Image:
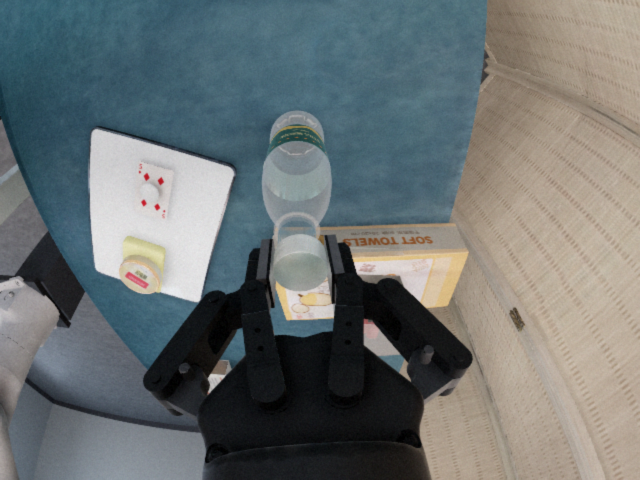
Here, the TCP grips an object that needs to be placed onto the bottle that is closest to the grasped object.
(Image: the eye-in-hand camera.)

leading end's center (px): [300, 254]
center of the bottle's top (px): [297, 248]
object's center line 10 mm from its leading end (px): [300, 265]
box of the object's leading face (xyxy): [274, 233, 325, 272]
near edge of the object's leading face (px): [299, 233]
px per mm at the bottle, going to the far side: 1.2
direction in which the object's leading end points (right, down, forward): [-0.07, -0.61, 0.79]
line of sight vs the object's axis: 40.4°
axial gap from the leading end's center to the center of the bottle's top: 7.2 mm
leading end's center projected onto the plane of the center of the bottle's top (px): [299, 246]
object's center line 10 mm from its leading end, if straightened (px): [300, 265]

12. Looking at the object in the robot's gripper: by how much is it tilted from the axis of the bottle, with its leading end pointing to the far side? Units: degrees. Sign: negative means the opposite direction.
1.2

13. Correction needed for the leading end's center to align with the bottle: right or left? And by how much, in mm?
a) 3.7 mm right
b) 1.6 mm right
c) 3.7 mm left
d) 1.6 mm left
d

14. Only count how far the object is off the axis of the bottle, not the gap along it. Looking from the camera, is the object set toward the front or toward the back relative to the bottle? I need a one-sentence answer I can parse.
It is set toward the front.

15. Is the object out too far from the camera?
No
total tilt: 1.3°
